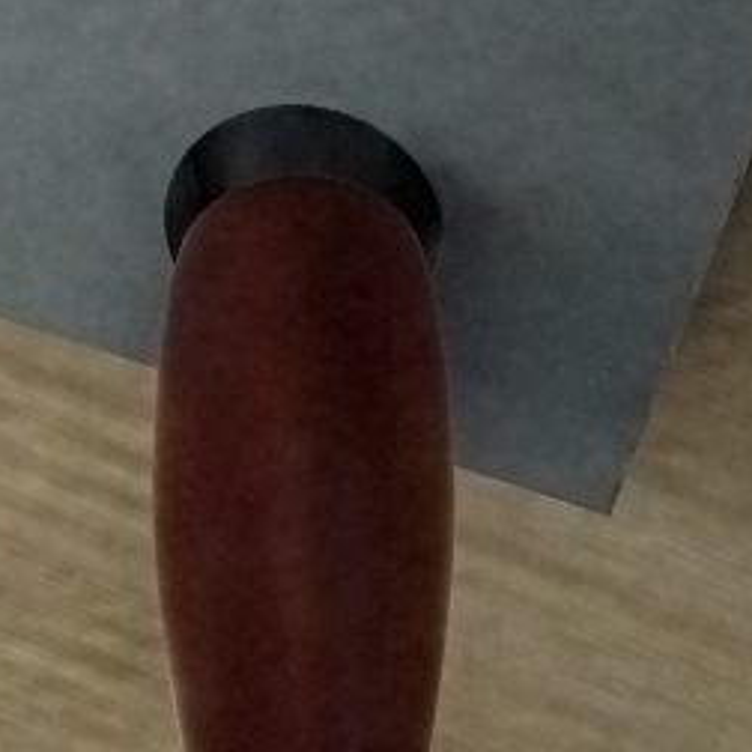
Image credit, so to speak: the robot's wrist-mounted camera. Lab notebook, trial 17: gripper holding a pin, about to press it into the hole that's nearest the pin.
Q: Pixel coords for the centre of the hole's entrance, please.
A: (303, 229)
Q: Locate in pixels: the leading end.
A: (300, 256)
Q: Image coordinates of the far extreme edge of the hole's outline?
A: (276, 345)
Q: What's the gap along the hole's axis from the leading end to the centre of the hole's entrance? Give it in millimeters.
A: 4.1 mm
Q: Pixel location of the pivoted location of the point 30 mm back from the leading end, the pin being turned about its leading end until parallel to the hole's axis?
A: (236, 544)
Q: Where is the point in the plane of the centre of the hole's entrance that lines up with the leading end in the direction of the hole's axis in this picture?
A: (308, 223)
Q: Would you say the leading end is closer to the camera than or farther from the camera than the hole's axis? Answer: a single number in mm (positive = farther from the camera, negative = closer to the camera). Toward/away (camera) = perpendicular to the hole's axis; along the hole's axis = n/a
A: -0.5
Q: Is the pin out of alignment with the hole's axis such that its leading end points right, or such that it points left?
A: left
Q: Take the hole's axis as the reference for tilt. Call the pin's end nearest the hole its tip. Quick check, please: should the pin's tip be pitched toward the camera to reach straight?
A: No
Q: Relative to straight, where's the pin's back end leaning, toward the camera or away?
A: It's leaning away from the camera.
